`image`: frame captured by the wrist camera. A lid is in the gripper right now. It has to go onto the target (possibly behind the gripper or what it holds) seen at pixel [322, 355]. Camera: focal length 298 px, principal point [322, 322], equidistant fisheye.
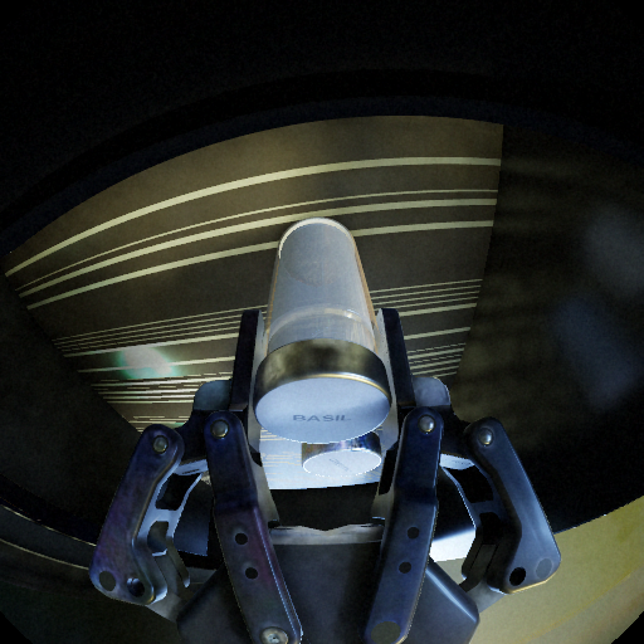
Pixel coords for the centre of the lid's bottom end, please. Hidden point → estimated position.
[321, 381]
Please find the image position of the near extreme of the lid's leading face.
[318, 336]
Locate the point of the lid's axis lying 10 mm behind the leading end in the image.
[322, 406]
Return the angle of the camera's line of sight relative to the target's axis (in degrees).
49
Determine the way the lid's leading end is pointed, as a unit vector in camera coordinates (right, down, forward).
[-0.04, -0.68, 0.73]
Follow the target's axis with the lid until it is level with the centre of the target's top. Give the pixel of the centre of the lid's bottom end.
[320, 358]
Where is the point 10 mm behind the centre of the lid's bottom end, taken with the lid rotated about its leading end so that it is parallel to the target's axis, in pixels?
[322, 406]
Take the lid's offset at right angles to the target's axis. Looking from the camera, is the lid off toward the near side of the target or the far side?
Far side
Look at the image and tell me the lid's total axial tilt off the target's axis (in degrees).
0
